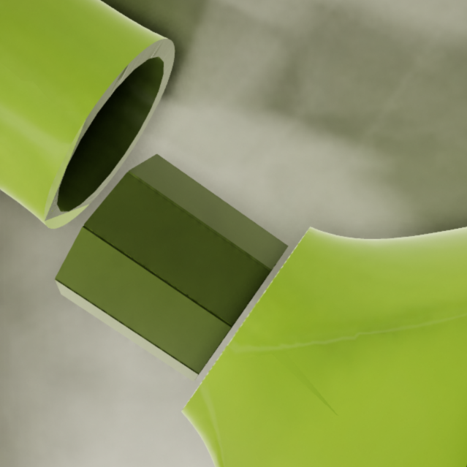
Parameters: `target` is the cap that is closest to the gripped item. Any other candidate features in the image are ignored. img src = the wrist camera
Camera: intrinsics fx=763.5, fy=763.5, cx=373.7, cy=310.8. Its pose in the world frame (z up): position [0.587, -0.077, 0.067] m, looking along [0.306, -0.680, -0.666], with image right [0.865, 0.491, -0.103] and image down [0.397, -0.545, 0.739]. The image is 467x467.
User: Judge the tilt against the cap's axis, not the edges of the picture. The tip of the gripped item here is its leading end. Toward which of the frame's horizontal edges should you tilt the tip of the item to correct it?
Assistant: Toward the bottom edge
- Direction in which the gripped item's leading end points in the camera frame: [-0.81, -0.57, -0.14]

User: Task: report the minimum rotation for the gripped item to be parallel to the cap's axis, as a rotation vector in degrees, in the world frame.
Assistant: [0, 2, 0]
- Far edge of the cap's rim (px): [127, 150]

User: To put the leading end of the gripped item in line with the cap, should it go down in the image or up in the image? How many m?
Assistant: Up, 0.0066 m

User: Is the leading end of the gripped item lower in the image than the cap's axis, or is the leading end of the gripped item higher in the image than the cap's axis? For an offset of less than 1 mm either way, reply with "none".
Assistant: Lower

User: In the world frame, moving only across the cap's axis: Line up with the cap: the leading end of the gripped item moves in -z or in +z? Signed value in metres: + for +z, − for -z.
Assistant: -0.0064
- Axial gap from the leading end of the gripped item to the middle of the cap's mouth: 0.0043 m
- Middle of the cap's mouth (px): [112, 135]
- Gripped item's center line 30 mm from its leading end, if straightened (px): [394, 406]
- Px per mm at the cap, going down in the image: 11.3

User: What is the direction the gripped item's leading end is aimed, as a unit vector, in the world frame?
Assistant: [-0.97, 0.01, -0.25]

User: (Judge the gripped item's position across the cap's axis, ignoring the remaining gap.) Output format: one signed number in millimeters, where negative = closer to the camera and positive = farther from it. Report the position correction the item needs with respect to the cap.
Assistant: 2.5

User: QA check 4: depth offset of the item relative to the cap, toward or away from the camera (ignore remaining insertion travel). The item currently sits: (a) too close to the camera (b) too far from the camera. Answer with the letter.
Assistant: a

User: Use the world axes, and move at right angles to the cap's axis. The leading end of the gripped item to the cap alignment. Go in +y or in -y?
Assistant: +y
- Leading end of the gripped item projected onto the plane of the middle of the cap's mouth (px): [63, 195]
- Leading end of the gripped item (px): [108, 224]

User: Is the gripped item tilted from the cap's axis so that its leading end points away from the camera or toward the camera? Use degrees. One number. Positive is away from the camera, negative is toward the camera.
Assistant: +1
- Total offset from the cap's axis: 0.0071 m
